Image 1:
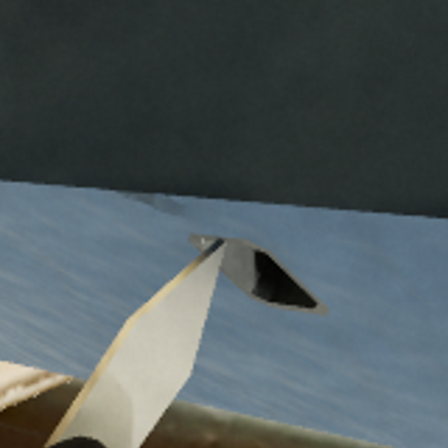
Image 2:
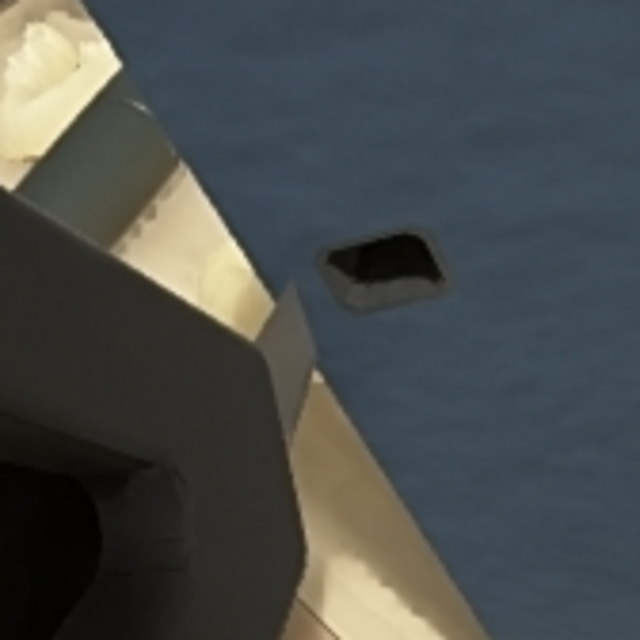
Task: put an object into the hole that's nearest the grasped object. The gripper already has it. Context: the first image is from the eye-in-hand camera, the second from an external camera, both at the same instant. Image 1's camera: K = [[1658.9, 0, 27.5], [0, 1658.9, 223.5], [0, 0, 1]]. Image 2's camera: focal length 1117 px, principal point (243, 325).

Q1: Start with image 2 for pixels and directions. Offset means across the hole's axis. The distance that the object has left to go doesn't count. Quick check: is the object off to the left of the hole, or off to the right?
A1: It's off to the left.
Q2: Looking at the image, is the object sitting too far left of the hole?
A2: Yes
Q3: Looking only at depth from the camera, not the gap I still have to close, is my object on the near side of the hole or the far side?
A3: It's on the far side.
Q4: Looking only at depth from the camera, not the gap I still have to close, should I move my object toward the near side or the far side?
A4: Toward the near side.
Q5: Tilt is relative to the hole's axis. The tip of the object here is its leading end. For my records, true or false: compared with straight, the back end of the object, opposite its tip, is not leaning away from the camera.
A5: False
